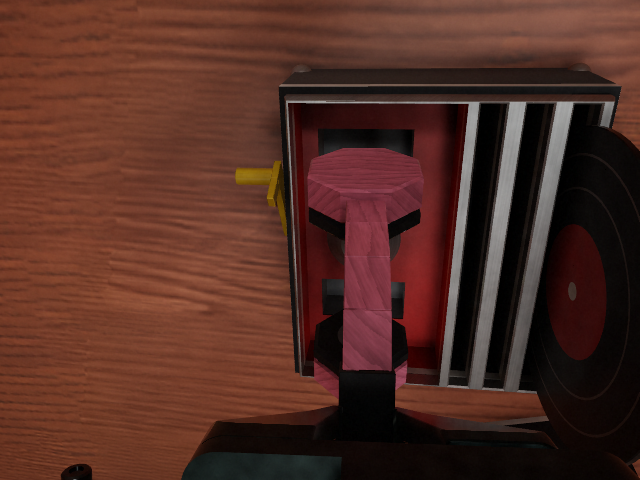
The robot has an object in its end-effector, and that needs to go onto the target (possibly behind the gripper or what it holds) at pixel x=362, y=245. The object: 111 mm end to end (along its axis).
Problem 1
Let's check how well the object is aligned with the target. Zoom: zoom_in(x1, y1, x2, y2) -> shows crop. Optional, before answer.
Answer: zoom_in(100, 110, 470, 480)
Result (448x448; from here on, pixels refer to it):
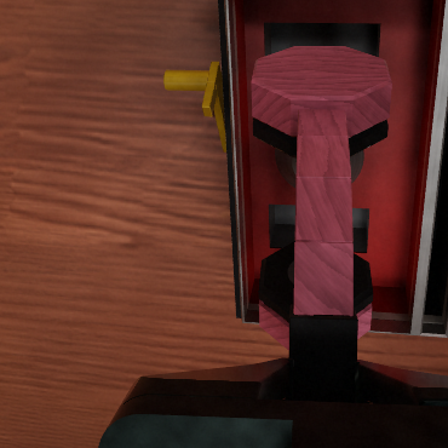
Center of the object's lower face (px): (316, 174)
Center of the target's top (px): (318, 163)
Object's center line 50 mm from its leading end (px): (318, 254)
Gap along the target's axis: 12.3 mm
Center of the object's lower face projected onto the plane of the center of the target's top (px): (318, 160)

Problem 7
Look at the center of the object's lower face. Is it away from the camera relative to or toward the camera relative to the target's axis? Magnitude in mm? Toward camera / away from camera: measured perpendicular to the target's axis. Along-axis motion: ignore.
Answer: Toward, 1.7 mm

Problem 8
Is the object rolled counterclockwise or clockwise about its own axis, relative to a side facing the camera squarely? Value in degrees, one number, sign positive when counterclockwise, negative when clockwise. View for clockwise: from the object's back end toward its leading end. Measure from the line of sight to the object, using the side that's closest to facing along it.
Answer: -2

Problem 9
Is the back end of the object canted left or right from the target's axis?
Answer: Right

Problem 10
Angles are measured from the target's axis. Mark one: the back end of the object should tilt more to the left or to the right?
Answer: left

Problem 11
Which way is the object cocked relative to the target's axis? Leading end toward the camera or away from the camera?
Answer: Toward
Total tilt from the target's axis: 5 deg
